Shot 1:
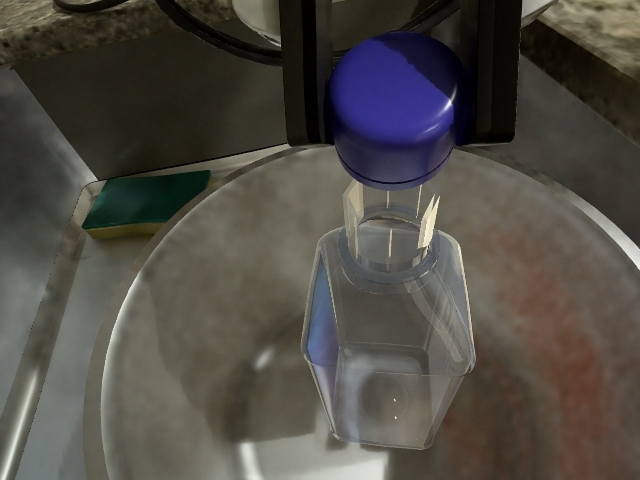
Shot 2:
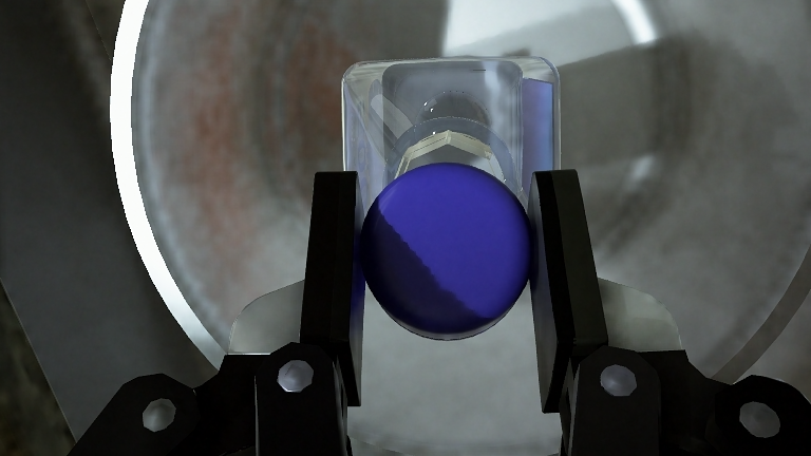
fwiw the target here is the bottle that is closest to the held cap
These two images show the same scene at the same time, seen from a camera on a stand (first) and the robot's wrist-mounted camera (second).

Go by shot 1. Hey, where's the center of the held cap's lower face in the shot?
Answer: [393, 137]
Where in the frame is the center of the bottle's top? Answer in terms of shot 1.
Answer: [390, 194]
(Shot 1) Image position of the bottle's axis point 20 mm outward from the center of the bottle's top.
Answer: [392, 132]
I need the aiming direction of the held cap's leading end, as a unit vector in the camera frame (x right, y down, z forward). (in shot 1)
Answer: [0.17, 0.29, 0.94]
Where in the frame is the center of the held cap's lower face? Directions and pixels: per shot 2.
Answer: [446, 261]
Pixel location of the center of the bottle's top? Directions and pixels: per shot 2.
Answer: [448, 198]
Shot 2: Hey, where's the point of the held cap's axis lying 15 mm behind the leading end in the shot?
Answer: [446, 250]
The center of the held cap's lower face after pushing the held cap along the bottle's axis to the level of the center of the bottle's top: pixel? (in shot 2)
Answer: [447, 248]
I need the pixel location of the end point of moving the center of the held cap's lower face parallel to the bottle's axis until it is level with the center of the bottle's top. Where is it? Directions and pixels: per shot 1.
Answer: [391, 169]
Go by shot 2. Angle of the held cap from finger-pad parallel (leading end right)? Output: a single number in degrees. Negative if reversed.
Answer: 0
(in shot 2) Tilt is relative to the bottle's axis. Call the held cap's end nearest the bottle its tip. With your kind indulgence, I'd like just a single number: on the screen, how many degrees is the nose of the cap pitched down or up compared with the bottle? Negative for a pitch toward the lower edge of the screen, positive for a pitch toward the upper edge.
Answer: -23°
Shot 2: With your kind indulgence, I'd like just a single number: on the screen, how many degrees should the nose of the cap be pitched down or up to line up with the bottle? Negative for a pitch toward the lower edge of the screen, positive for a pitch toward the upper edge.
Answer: +23°
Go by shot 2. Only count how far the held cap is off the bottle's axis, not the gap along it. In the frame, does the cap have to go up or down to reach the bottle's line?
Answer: It has to go up in the frame.
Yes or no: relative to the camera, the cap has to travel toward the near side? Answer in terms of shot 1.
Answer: Yes
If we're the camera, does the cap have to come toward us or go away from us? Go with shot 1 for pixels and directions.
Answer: toward us
